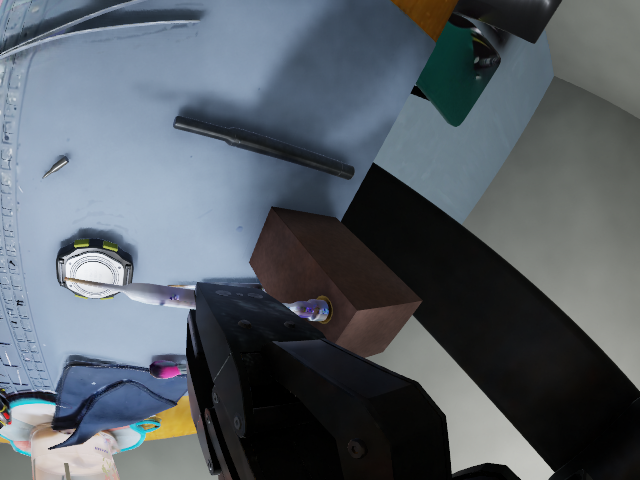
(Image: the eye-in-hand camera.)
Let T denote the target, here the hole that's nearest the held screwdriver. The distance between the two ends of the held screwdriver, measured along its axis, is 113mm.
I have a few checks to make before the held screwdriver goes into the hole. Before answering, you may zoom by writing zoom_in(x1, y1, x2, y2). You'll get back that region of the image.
zoom_in(280, 260, 380, 360)
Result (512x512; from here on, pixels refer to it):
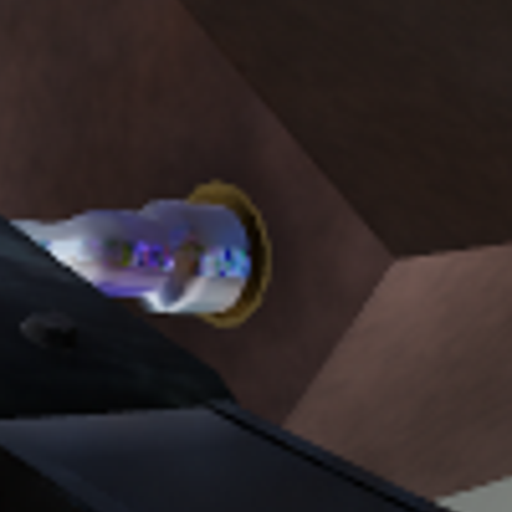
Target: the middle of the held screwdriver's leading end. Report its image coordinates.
(213, 259)
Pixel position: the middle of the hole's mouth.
(218, 254)
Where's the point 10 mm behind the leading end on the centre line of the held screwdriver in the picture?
(128, 255)
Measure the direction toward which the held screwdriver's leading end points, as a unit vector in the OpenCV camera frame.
[0.77, 0.18, 0.61]
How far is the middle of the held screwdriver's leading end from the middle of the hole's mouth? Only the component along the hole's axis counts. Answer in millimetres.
2.5 mm
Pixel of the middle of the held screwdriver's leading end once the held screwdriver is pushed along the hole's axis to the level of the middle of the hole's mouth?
(233, 257)
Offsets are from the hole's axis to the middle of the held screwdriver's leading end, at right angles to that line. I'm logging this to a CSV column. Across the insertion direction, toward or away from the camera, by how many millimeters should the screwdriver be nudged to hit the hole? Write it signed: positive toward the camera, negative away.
-2.0
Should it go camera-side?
No.
